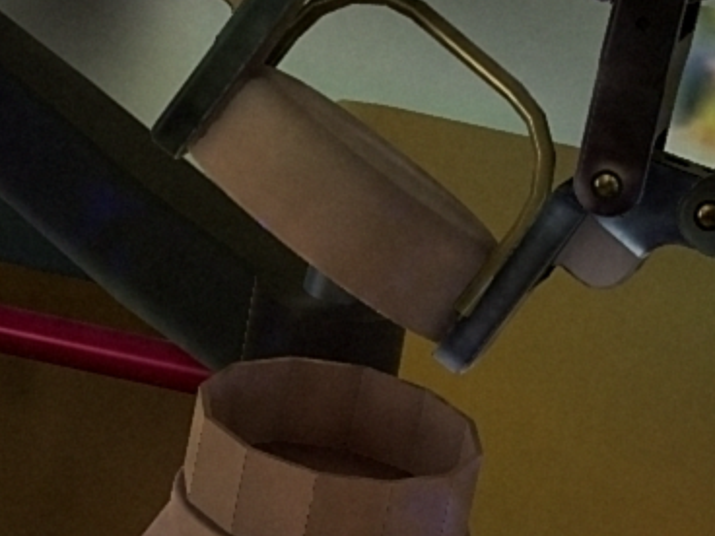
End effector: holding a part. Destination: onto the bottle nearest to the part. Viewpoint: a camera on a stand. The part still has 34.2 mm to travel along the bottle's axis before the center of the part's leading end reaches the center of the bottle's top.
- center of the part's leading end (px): (316, 242)
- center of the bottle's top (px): (341, 418)
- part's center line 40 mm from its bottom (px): (453, 67)
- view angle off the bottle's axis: 67 degrees
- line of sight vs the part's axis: 83 degrees
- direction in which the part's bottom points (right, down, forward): [-0.62, 0.78, 0.09]
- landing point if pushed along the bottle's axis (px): (282, 414)
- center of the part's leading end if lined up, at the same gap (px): (376, 248)
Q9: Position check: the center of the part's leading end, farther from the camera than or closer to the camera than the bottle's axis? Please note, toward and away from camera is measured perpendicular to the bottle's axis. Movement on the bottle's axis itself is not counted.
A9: closer
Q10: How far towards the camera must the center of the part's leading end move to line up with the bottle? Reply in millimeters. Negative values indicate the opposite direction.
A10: -3.3
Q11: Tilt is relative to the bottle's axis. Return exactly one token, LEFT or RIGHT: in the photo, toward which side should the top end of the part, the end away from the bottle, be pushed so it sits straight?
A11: LEFT
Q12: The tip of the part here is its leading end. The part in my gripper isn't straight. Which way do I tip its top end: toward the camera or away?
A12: Toward the camera.
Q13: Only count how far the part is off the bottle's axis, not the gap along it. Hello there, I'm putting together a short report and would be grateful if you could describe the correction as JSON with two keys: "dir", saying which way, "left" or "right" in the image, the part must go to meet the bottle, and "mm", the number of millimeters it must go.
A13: {"dir": "right", "mm": 10.7}
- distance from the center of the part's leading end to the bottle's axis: 11.2 mm
